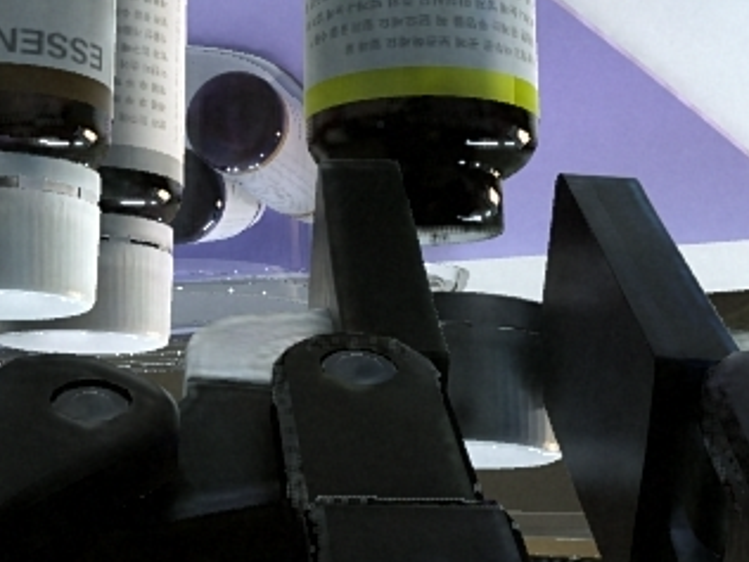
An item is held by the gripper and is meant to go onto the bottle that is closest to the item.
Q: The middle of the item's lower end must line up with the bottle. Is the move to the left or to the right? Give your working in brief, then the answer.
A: Leading end at (450, 312), bottle at (423, 231)
Gap along the axis ≈ 8.4 mm
Pushed straight on, it lands at (448, 227)
Its miss has a component of 25.0 px to the right
Scale that way ≈ 10.14 px/mm
Offset = 25.0 / 10.14 = 2.5 mm
=> Left
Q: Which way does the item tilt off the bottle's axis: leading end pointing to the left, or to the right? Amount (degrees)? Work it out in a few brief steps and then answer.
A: Leading end at (450, 312)
10 mm back along its center line: (450, 415)
If it were straight, that would be at (453, 416)
The difference has a component of 2.5 px to the left
At about 10.54 px/mm, that's 2.5 / 10.54 = 0.2 mm
Its tail end leans asin(0.2 / 10) = 1° that way, so its leading end points to the right
=> Right, 1 degree
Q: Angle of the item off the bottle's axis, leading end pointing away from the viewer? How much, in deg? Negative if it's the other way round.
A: +3
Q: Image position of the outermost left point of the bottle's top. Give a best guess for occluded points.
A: (342, 232)
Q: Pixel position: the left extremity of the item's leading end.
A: (340, 309)
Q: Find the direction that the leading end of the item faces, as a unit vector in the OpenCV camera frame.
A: [0.06, -0.94, 0.33]
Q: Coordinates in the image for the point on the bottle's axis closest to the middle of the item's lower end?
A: (425, 315)
